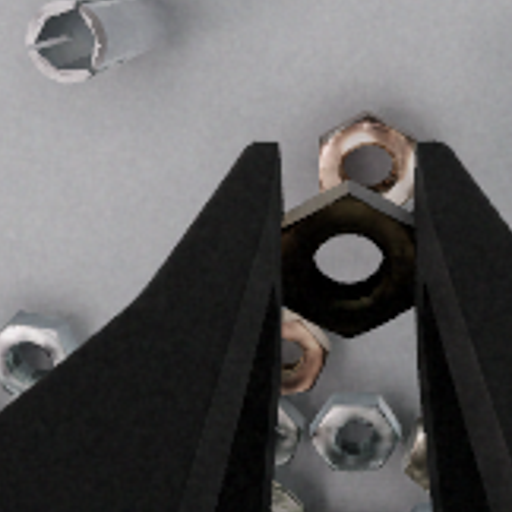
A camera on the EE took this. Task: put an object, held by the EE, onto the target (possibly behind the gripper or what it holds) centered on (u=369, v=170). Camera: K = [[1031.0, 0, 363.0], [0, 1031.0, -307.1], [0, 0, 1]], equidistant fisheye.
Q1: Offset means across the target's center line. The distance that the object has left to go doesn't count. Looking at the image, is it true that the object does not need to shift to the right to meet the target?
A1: No

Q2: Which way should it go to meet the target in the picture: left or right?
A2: Right

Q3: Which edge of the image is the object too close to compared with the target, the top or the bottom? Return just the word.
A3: top

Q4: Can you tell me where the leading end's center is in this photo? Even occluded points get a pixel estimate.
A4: (348, 249)

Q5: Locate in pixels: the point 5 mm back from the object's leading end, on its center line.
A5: (348, 263)

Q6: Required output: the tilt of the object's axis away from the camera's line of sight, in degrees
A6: 18°

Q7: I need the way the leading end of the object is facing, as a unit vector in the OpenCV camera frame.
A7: [-0.02, 0.22, 0.97]

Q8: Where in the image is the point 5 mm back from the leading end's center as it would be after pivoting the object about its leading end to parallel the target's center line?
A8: (348, 262)
